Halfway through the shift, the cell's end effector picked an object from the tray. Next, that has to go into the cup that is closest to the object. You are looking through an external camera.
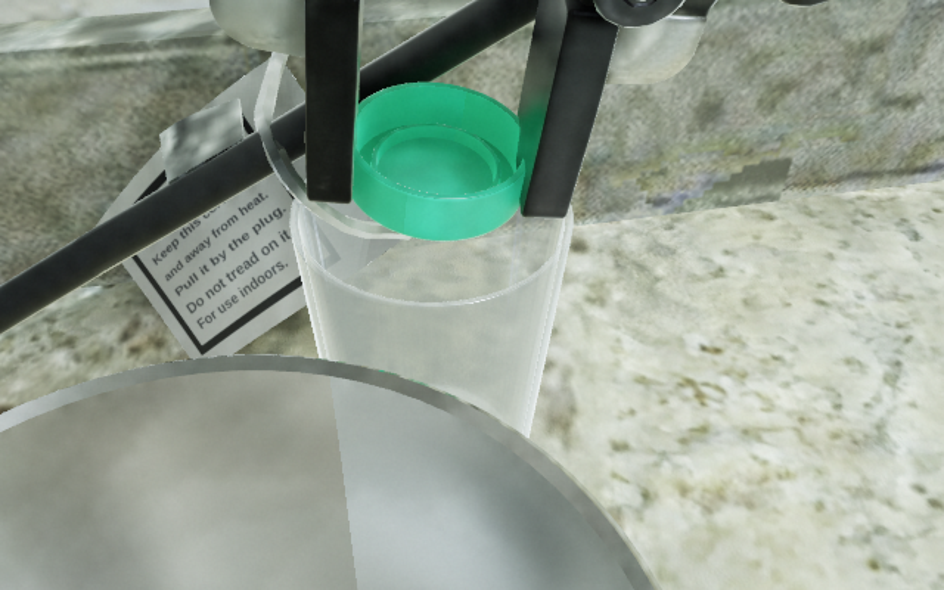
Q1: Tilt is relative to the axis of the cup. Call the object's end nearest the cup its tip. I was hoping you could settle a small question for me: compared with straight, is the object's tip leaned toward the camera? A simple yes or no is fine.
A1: No

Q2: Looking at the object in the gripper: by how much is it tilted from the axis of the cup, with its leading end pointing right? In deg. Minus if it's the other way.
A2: -6

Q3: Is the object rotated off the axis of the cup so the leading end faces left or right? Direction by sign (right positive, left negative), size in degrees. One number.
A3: -6

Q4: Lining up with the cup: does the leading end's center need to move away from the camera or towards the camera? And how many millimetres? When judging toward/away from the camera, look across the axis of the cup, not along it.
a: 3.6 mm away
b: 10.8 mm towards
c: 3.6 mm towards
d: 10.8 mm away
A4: d

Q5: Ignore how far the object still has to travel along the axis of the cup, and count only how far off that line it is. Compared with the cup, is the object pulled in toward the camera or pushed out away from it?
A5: Pulled in
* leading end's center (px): x=434, y=181
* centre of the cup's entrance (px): x=432, y=208
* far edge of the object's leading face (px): x=434, y=126
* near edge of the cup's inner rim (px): x=432, y=301
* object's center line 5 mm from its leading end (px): x=437, y=157
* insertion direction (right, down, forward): [-0.03, 0.72, 0.69]
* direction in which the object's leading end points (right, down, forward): [-0.13, 0.67, 0.73]
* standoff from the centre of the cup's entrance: 14.3 mm
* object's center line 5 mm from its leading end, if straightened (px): x=434, y=156
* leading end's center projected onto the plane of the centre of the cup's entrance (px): x=434, y=246
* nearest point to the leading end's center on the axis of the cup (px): x=432, y=144
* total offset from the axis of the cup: 10.9 mm
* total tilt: 7°
